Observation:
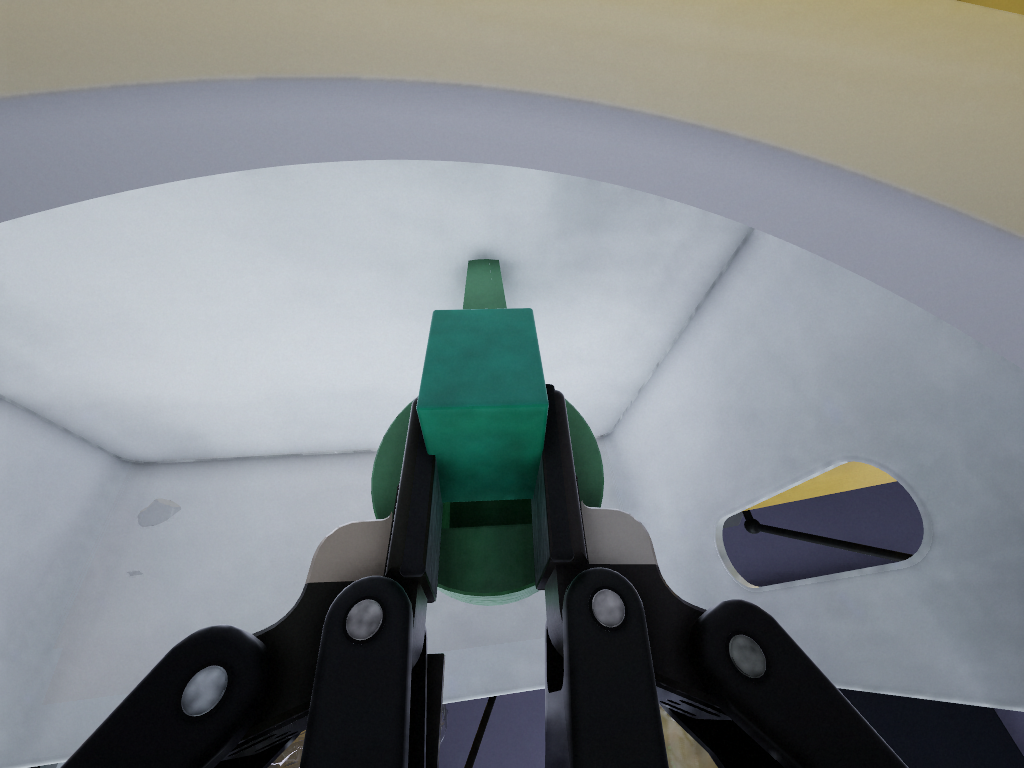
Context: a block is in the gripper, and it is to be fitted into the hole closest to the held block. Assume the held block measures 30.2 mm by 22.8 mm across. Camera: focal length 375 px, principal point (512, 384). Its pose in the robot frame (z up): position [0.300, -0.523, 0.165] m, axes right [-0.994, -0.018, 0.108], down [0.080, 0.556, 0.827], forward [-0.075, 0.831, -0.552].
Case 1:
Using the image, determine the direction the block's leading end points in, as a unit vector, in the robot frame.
[0.02, 0.98, 0.21]
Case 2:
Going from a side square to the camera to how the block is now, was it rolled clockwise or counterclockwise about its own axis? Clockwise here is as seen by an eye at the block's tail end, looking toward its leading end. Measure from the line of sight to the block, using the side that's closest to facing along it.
Clockwise
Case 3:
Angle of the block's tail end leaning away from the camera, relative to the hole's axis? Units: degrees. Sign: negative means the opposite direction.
12
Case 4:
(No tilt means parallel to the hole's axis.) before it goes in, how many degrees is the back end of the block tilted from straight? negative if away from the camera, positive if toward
-12°
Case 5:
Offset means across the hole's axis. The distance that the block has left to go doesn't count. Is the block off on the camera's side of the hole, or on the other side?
the other side
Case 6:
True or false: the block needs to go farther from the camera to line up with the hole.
False
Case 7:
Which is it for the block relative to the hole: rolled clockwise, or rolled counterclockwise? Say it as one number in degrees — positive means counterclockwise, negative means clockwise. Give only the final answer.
0
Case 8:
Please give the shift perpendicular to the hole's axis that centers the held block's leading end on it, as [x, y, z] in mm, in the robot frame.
[0.2, 0.0, 0.8]
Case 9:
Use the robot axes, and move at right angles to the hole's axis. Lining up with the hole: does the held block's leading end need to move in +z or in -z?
+z
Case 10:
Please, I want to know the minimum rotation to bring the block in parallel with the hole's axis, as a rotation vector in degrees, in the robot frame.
[-12, 0, 1]
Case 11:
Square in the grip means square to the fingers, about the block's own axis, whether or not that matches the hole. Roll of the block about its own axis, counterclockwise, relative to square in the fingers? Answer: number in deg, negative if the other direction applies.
1
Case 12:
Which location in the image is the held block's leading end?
(488, 448)
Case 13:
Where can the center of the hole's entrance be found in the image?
(488, 464)
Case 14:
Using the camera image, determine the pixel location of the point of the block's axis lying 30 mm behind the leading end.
(483, 359)
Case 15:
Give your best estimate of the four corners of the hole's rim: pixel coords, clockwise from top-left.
(444, 414), (529, 410), (540, 523), (439, 528)
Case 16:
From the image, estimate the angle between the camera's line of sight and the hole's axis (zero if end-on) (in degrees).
22 deg
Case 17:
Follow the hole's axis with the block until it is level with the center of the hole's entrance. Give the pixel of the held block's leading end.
(489, 461)
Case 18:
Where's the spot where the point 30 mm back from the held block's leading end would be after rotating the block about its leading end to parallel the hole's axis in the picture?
(482, 383)
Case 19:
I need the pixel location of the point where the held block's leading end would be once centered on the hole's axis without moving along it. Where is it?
(487, 450)
